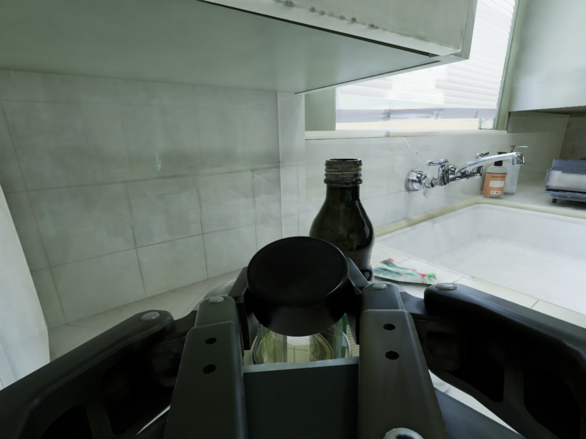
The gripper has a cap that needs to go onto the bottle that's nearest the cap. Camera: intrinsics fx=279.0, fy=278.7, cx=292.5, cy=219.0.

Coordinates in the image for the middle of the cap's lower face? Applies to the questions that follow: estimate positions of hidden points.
[299, 293]
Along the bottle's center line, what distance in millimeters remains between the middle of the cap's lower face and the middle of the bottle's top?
12.0 mm
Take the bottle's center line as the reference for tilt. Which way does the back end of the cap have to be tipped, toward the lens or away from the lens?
Away from the lens
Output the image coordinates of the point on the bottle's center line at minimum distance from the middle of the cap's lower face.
[301, 294]
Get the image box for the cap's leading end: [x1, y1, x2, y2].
[251, 261, 349, 337]
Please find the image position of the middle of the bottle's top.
[301, 318]
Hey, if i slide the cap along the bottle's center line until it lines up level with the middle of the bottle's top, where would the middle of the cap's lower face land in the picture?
[300, 318]
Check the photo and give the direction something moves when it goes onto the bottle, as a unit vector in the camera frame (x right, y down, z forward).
[0.02, 0.96, 0.28]
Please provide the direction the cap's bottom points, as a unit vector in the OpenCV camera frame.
[0.08, 0.85, 0.53]
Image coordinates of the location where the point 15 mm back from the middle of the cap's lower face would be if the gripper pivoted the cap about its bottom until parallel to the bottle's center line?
[299, 260]
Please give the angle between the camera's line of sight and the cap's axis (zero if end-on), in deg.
43.2°
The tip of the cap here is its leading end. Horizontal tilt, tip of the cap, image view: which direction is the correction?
Left
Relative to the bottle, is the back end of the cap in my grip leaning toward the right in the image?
No
